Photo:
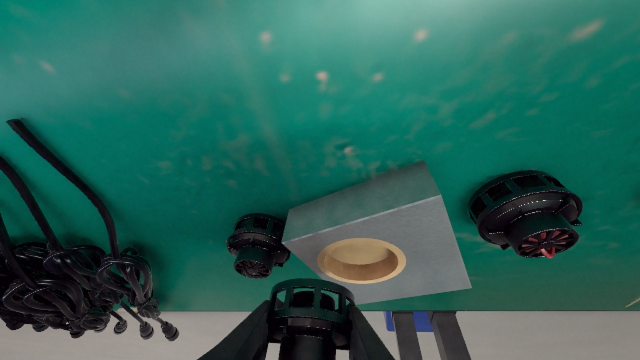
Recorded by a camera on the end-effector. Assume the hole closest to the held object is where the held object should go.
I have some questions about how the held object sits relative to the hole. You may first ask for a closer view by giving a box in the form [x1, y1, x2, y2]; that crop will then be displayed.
[190, 100, 450, 360]
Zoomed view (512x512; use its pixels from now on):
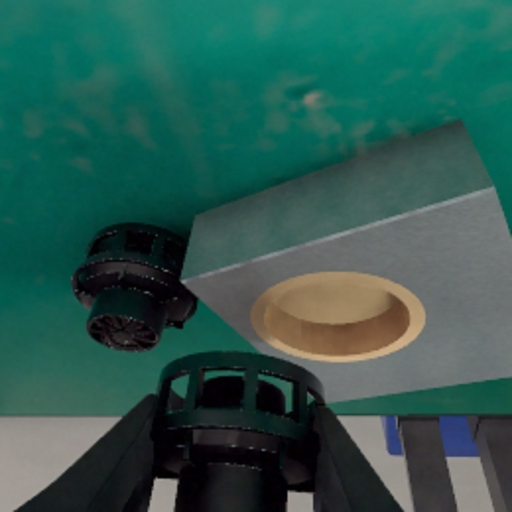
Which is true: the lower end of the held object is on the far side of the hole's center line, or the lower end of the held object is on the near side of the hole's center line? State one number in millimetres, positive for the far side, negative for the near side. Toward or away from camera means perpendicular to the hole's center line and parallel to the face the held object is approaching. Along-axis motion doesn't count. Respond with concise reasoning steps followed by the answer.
Leading end at (241, 388), hole at (335, 322)
Gap along the axis ≈ 20.6 mm
Pushed straight in, it lands at (249, 307)
Its miss has a component of 11.1 px to the near side
Scale that way ≈ 1.95 px/mm
Offset = 11.1 / 1.95 = 5.7 mm
Final answer: -5.7
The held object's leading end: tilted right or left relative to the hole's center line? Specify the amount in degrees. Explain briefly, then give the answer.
Leading end at (241, 388)
20 mm back along its center line: (231, 494)
If it were straight, that would be at (231, 494)
The difference has a component of 0.2 px left
At about 5.01 px/mm, that's 0.2 / 5.01 = 0.0 mm
Its back end leans asin(0.0 / 20) = 0° that way
Final answer: 0°
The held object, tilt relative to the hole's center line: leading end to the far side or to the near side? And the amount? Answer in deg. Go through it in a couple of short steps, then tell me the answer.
If it were straight, the held object would be seen about 69° from end-on
It's seen about 70° from end-on
Its back end leans 70 - 69 = 1° to the far side, so its leading end points to the near side
Final answer: Near side, 1°
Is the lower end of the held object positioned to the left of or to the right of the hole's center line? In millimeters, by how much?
Left, 23.4 mm
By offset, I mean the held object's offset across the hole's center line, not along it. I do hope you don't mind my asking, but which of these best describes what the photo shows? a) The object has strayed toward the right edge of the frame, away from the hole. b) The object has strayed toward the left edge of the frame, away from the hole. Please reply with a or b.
b
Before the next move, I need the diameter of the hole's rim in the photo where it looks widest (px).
146 px
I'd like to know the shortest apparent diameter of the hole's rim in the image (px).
75 px
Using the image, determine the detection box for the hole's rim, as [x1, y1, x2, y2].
[264, 280, 410, 355]
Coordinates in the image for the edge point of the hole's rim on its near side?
(341, 280)
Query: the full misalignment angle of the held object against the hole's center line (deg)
1°
